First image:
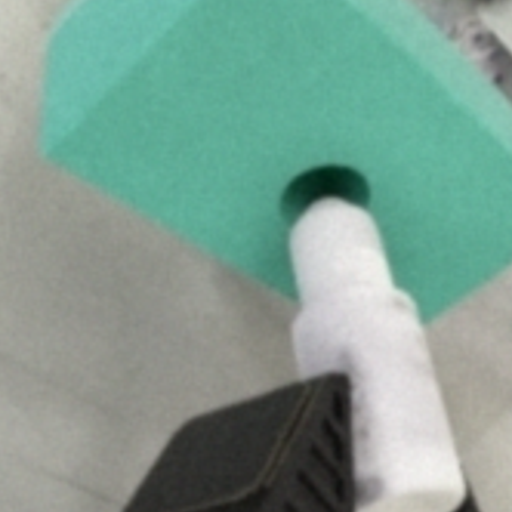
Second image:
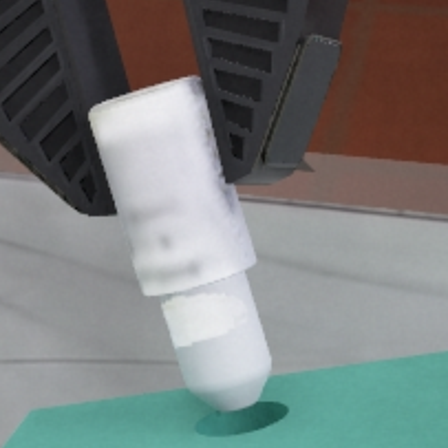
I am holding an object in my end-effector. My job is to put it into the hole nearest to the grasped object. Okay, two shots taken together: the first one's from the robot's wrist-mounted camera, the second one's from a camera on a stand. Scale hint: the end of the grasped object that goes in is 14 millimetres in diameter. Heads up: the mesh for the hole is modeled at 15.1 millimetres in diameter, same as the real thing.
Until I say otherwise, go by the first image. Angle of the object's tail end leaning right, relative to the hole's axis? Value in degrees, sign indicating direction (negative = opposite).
-2
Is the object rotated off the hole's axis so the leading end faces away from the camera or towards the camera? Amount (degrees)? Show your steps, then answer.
If it were straight, the object would be seen about 45° from end-on
It's seen about 52° from end-on
Its tail end leans 52 - 45 = 7° away from the camera, so its leading end points towards the camera
Answer: towards, 7°
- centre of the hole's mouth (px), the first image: (325, 200)
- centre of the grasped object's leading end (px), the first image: (326, 209)
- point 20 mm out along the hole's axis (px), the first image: (352, 291)
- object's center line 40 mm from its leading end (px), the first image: (380, 434)
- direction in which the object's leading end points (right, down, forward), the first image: [-0.17, -0.81, 0.55]
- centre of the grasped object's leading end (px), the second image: (238, 406)
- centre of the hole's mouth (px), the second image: (241, 418)
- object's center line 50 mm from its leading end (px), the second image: (146, 103)
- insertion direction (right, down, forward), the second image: [0.24, 0.95, 0.20]
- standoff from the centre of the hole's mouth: 1.9 mm
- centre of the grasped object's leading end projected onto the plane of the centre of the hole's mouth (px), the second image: (241, 418)
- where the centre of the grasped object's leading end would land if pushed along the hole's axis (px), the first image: (323, 201)
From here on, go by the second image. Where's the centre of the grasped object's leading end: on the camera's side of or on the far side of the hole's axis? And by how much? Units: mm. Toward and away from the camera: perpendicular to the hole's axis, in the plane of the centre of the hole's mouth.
far side, 0.3 mm
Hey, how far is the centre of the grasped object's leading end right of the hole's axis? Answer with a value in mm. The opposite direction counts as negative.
+0.1
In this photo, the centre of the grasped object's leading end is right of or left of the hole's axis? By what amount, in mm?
right, 0.1 mm
